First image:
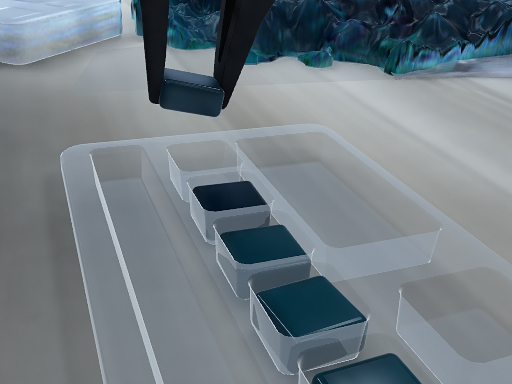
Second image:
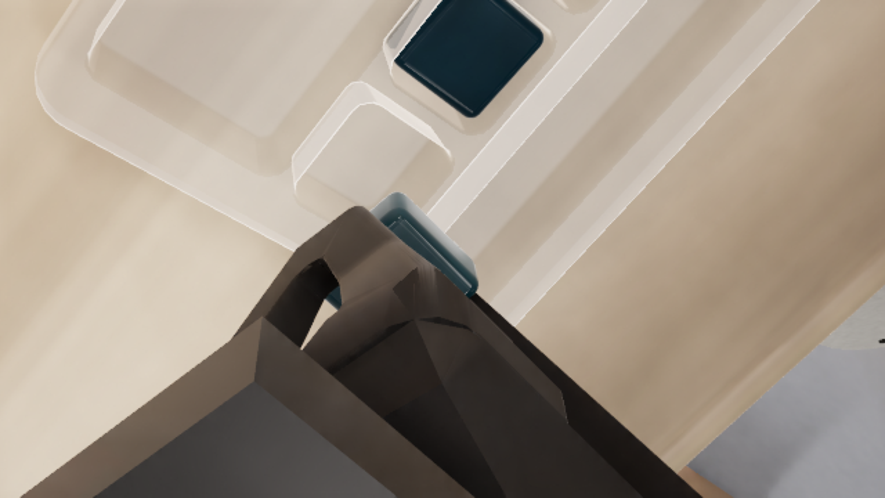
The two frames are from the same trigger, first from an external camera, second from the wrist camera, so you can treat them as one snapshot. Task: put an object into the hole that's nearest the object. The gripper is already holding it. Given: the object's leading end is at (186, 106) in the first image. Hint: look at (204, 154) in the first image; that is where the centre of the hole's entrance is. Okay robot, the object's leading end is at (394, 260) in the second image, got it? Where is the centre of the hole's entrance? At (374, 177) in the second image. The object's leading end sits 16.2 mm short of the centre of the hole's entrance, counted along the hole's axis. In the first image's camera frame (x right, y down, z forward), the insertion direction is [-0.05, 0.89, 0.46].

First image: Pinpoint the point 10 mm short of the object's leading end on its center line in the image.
(191, 77)

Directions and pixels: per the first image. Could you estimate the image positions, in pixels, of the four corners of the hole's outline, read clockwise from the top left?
(164, 145), (223, 139), (245, 164), (181, 172)

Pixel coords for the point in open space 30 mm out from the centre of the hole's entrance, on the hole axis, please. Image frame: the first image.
(204, 69)

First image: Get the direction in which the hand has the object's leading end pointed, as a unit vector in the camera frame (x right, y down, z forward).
[-0.23, 0.90, 0.36]

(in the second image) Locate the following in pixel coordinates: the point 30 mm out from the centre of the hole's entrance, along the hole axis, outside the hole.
(410, 271)

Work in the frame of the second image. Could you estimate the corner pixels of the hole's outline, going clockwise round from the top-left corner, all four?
(365, 96), (461, 159), (382, 251), (285, 196)

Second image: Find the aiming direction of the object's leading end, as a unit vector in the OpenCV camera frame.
[-0.07, -0.45, 0.89]

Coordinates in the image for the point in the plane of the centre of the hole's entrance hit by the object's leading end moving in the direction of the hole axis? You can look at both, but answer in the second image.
(376, 212)

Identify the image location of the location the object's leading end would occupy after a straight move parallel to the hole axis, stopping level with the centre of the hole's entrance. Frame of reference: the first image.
(186, 150)

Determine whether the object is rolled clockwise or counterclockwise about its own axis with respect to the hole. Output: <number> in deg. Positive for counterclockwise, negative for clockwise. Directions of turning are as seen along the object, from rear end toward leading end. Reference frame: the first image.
-9

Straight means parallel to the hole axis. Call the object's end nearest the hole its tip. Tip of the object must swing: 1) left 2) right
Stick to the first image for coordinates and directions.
2

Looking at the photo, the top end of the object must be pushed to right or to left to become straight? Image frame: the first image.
left

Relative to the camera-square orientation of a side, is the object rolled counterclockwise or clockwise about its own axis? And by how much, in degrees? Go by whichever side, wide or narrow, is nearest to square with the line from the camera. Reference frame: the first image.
9 degrees counterclockwise

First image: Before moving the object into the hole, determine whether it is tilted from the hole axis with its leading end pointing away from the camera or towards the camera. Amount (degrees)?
5 degrees towards

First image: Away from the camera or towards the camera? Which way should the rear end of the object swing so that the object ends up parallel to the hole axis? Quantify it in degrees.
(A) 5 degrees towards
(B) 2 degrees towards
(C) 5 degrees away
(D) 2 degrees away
A

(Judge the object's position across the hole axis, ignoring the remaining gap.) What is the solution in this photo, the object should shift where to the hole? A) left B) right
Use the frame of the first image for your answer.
B

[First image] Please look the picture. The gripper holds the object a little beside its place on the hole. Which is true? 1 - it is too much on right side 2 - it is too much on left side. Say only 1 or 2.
2

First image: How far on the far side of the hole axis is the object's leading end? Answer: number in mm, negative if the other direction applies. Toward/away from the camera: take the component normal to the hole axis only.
3.9

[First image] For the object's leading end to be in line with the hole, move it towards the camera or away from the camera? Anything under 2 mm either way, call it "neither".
towards

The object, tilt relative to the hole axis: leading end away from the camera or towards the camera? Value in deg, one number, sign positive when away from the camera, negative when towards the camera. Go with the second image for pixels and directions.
9

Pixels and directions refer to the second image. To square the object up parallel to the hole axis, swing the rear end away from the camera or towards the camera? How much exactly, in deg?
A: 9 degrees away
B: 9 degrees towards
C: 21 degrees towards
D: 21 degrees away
A
